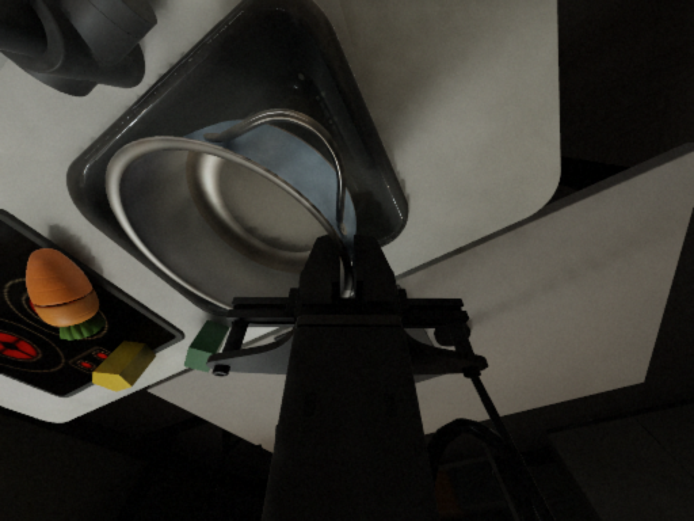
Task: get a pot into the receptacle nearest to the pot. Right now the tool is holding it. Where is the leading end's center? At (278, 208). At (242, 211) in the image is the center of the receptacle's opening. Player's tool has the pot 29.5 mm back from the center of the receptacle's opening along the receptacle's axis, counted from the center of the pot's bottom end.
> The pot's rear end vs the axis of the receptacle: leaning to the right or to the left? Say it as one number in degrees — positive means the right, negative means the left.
-12
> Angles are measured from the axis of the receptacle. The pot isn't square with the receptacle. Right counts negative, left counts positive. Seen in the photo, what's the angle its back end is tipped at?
12°
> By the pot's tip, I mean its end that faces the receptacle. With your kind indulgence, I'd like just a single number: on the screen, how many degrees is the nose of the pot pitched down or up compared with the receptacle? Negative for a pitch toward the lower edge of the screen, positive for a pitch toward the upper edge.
+14°
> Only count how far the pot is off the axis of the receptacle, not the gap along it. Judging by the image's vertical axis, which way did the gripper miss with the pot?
Up
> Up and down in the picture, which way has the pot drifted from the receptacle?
Up
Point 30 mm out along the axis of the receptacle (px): (226, 226)
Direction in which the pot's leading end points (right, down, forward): [0.19, -0.71, 0.68]
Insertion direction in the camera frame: [-0.02, -0.53, 0.85]
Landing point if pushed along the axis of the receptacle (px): (287, 196)
